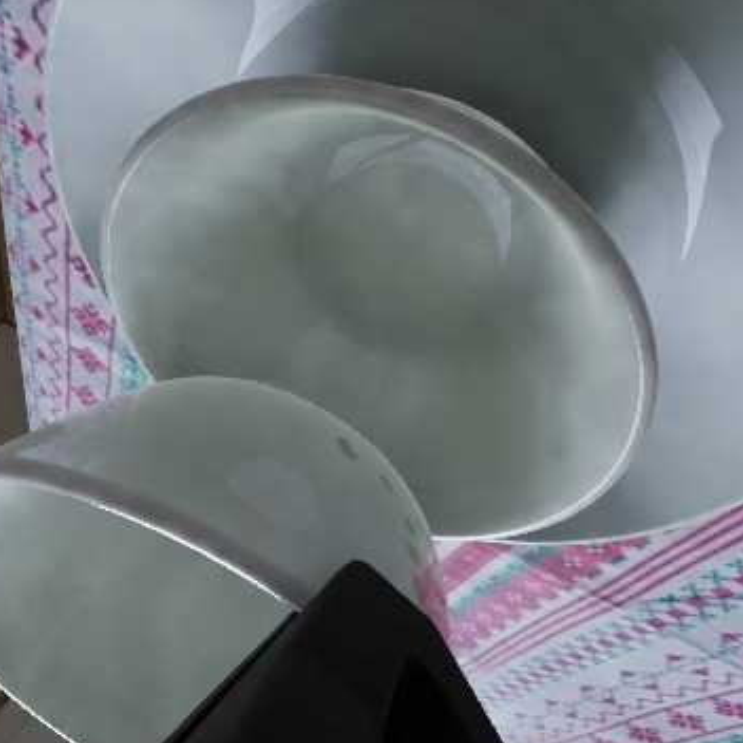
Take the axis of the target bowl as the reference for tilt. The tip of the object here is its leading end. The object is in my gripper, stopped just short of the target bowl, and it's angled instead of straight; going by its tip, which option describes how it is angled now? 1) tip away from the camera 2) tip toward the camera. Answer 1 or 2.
1
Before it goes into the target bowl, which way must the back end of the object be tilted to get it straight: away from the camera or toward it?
The back end must be tilted 5° away from the camera.
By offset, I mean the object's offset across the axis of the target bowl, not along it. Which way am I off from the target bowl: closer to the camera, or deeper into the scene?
Deeper into the scene.
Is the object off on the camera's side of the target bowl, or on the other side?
the other side
